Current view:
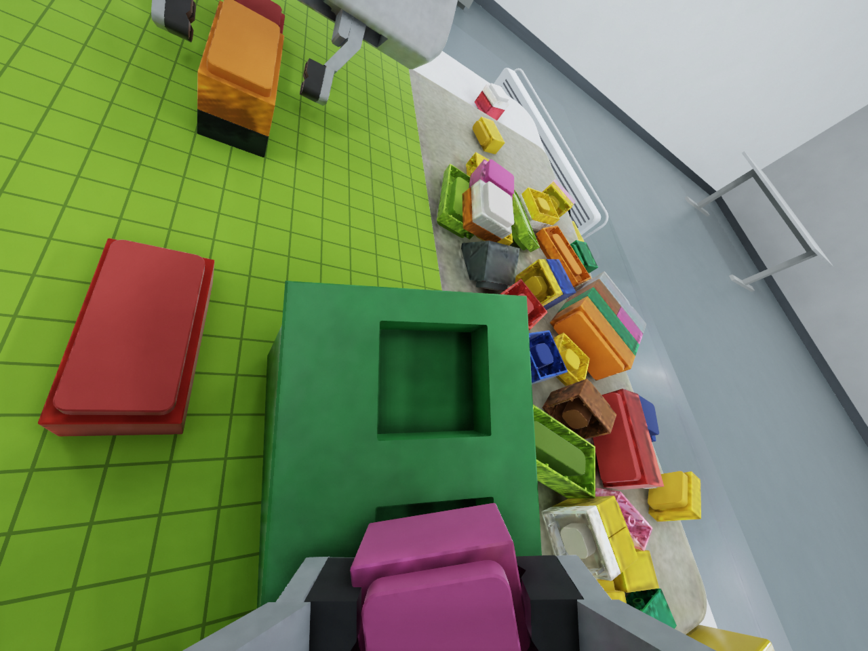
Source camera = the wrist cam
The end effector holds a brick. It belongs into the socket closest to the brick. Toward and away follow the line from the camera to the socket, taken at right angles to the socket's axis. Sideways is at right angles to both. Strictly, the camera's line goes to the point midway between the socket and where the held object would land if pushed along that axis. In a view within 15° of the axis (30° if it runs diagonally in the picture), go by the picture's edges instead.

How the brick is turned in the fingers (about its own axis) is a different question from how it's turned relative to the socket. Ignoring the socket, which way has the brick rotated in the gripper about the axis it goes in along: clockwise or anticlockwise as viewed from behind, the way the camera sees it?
anticlockwise
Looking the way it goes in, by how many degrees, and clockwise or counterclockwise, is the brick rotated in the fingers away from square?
It's rotated 8° counterclockwise away from square.
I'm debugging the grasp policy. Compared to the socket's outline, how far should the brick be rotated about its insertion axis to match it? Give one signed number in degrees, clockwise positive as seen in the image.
9°
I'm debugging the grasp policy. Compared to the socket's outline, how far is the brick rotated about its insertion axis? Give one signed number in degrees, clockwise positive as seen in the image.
-9°
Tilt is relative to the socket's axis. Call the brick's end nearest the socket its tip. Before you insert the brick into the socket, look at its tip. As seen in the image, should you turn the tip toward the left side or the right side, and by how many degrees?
The left side, 14 degrees
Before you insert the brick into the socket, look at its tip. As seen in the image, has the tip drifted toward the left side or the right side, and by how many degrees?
The right side, 14 degrees
